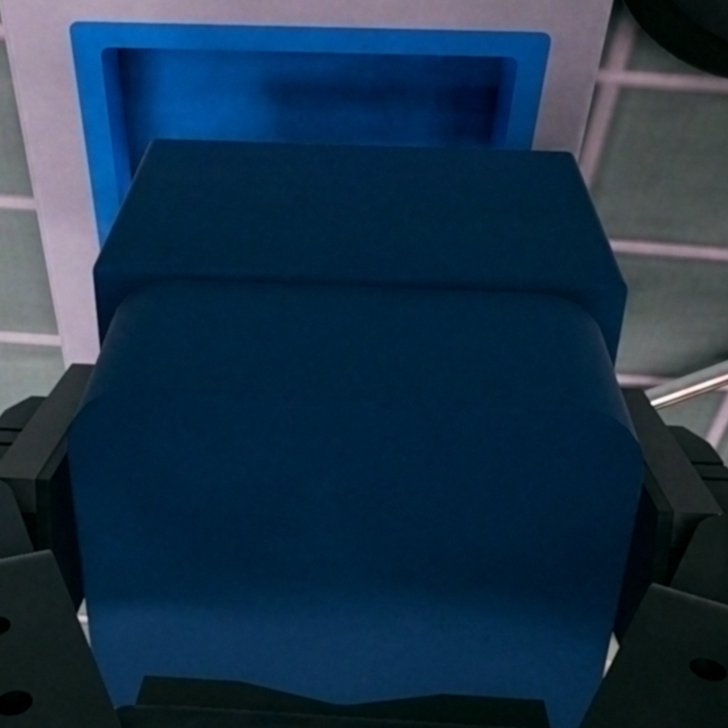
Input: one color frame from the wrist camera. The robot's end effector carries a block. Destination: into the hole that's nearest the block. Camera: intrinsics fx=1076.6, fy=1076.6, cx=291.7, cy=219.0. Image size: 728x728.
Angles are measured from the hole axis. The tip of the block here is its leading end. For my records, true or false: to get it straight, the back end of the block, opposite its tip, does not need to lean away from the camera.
False
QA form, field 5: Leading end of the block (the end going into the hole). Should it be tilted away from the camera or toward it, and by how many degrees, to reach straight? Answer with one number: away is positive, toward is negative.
-11.7°
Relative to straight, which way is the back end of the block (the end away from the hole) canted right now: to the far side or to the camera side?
Camera side
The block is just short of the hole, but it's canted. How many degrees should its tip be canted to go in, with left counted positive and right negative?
+1.7°
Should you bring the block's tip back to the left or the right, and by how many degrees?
The left, 1.7°
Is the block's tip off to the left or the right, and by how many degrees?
The right, 1.7°
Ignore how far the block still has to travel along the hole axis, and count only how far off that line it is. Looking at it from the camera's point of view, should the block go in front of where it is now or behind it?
front
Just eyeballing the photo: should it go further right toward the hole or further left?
It should go further left.
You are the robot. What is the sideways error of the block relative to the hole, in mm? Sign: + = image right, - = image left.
+8.2 mm
